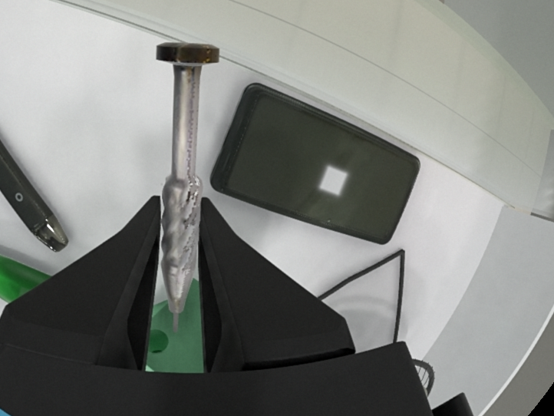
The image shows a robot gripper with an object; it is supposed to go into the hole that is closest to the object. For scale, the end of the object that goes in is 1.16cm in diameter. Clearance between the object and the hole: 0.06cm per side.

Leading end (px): [175, 330]
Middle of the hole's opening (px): [155, 341]
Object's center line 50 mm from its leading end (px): [178, 256]
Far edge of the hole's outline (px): [154, 329]

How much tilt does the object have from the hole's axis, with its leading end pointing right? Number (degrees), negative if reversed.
-2

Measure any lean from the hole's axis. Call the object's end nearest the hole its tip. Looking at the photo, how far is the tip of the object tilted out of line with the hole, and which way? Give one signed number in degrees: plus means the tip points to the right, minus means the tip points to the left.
-2°

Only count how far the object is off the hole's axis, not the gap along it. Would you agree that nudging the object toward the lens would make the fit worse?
No

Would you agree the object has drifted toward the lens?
No

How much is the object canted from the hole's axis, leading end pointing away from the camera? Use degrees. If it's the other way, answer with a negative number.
-15
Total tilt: 16°
